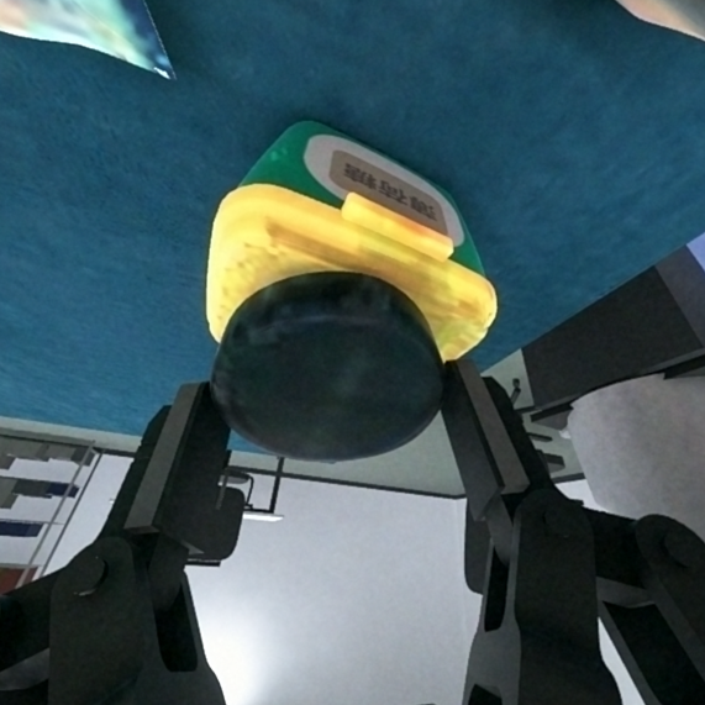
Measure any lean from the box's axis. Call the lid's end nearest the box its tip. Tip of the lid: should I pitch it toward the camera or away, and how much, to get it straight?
Toward, 15.4°

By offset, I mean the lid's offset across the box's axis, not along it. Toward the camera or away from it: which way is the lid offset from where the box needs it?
Toward

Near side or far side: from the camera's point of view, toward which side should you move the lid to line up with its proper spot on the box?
Far side

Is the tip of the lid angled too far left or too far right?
Too far left

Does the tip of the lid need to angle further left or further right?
Further right

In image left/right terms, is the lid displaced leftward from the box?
Yes

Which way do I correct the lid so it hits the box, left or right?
right
